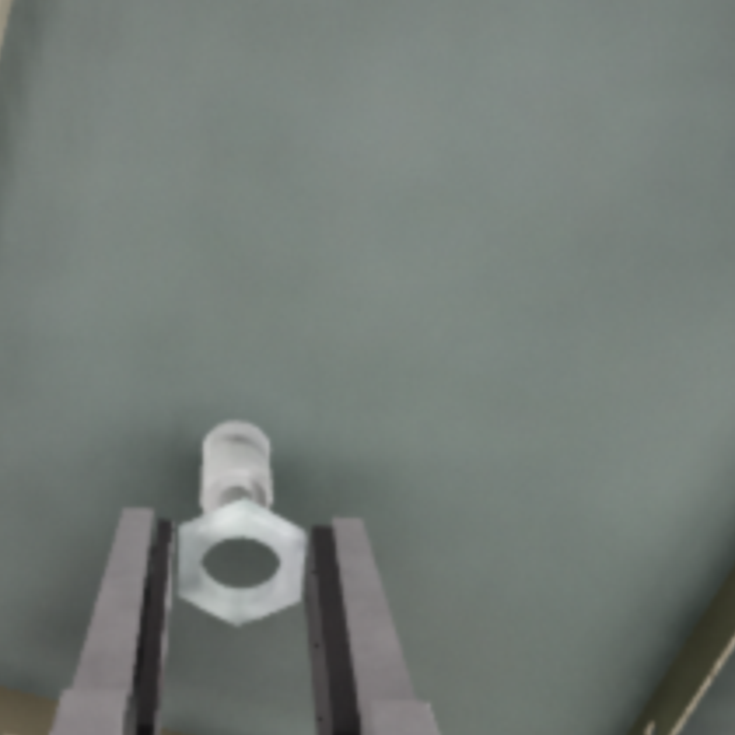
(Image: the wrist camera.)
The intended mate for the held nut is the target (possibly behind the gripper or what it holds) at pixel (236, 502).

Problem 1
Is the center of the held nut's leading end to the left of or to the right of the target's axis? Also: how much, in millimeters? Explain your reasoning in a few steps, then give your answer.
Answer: Leading end at (241, 556), target at (236, 502)
Gap along the axis ≈ 20.5 mm
Pushed straight on, it lands at (240, 486)
Its miss has a component of 3.7 px to the right
Scale that way ≈ 6.48 px/mm
Offset = 3.7 / 6.48 = 0.6 mm
Answer: right, 0.6 mm

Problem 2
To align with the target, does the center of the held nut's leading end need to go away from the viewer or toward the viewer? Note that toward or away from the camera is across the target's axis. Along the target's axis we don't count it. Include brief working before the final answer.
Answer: Leading end at (241, 556), target at (236, 502)
Gap along the axis ≈ 20.5 mm
Pushed straight on, it lands at (240, 486)
Its miss has a component of 16.0 px toward the viewer
Scale that way ≈ 5.69 px/mm
Offset = 16.0 / 5.69 = 2.8 mm
Answer: away

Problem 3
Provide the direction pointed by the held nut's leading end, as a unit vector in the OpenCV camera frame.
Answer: [-0.01, -0.53, 0.85]

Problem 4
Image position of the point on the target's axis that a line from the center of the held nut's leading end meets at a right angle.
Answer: (237, 573)
